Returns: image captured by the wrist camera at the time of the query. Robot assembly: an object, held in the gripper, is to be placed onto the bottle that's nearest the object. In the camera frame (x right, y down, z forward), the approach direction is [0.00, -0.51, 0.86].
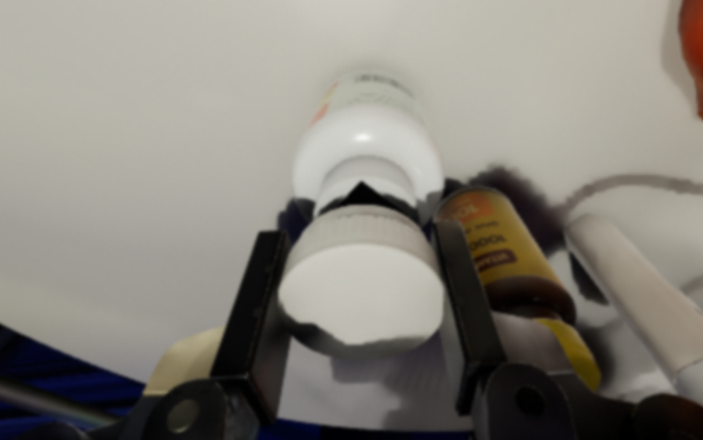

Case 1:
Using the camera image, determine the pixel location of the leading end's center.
[363, 260]
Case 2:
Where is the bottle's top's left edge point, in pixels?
[312, 221]
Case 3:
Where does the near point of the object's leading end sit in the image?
[365, 204]
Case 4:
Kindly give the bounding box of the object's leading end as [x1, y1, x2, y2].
[296, 204, 429, 305]
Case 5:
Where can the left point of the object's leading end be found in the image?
[295, 258]
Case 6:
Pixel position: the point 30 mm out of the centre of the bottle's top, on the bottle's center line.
[363, 302]
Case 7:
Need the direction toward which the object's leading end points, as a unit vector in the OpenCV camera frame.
[-0.02, -0.52, 0.85]
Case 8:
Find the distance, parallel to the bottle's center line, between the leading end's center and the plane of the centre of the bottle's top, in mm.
13 mm
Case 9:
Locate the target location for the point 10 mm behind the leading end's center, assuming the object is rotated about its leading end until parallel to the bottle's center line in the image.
[361, 288]
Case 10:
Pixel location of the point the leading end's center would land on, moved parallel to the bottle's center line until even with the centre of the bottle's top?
[364, 232]
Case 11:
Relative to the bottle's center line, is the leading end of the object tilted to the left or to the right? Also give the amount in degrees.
1° left
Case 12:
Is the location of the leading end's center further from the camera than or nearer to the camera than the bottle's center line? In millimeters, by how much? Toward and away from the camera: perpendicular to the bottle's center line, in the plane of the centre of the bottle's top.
3 mm further
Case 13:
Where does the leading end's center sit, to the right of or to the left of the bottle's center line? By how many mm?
0 mm
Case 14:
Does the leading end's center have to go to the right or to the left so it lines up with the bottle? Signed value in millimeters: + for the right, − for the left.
0
